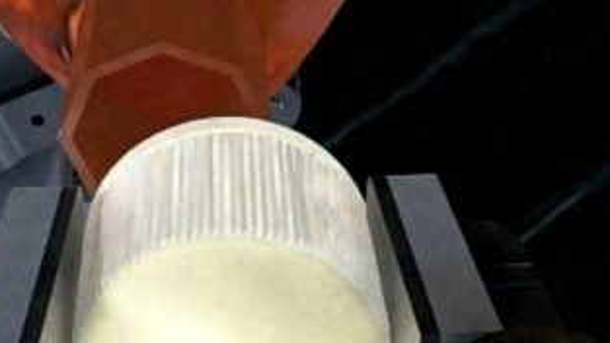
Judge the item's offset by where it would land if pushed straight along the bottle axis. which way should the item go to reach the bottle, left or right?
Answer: left

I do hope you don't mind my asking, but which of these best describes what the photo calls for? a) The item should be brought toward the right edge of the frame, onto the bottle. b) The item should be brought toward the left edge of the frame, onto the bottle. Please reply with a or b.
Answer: b

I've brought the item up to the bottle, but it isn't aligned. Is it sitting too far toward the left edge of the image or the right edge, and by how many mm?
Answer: The right edge, 7.2 mm

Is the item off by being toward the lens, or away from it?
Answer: Away from the lens, 3.3 mm.

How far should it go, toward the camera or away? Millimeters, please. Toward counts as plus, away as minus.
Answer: +3.3 mm

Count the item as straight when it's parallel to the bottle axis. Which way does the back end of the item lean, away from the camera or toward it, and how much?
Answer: Toward the camera, 6.8 degrees.

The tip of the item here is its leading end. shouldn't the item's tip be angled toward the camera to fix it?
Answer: yes

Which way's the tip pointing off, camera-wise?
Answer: Away from the camera.
